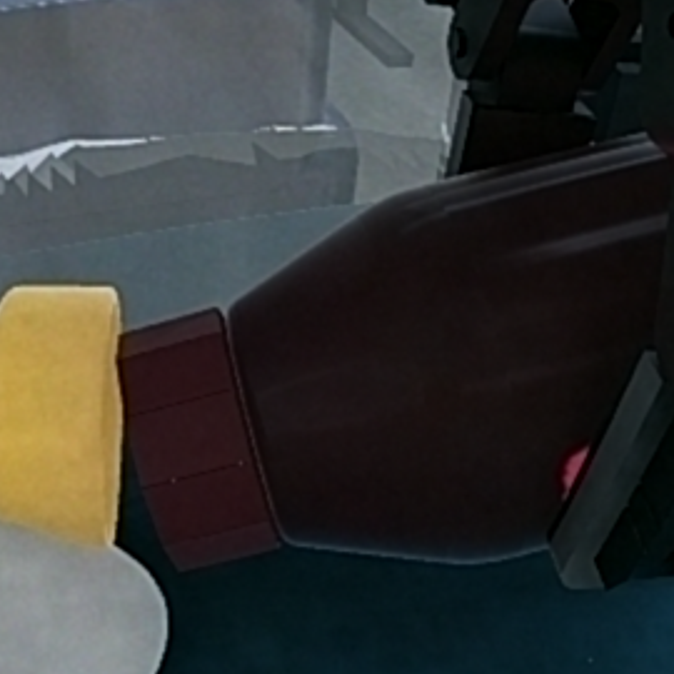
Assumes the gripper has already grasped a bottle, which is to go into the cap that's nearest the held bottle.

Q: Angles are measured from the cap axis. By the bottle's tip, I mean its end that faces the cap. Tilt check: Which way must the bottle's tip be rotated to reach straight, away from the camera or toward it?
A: The tip must be rotated 8° toward the camera.
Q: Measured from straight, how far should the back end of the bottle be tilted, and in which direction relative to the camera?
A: 8°, away from the camera
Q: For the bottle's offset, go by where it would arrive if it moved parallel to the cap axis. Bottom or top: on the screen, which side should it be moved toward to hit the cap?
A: top
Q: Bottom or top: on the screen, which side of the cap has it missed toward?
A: bottom
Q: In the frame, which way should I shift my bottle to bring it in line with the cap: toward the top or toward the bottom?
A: top
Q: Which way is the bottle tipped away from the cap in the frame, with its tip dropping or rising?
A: dropping
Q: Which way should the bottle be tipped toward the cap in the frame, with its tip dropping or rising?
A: rising
